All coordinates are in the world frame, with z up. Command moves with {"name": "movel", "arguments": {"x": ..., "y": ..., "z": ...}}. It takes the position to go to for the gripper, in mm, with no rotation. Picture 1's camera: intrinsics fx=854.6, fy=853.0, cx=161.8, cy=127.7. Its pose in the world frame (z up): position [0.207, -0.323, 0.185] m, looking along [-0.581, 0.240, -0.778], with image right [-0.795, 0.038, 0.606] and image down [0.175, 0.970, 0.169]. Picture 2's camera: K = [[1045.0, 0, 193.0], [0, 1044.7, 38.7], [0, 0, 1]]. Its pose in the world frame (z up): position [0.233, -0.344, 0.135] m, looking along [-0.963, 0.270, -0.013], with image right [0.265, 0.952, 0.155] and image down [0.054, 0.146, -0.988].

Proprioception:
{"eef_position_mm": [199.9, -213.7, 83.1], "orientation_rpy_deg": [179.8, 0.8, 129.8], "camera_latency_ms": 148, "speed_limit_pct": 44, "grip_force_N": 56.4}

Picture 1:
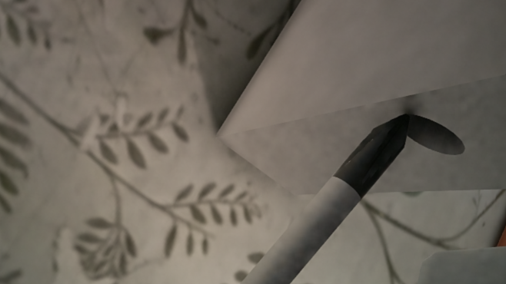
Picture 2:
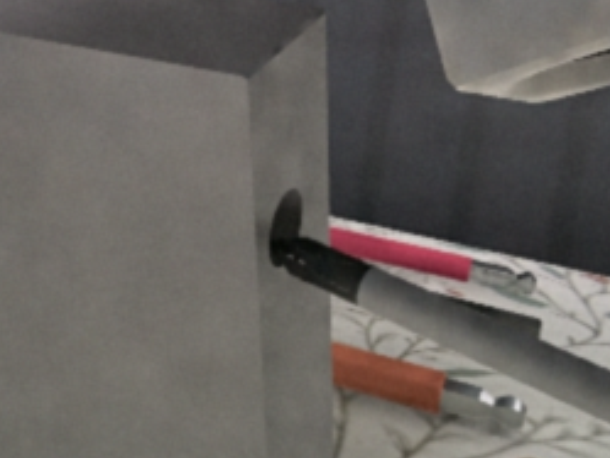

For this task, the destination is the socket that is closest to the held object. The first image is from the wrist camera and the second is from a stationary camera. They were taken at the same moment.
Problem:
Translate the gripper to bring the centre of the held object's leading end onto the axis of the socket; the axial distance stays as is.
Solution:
{"name": "movel", "arguments": {"x": 196.5, "y": -210.4, "z": 84.7}}
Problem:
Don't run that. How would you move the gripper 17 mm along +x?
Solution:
{"name": "movel", "arguments": {"x": 216.9, "y": -213.7, "z": 83.1}}
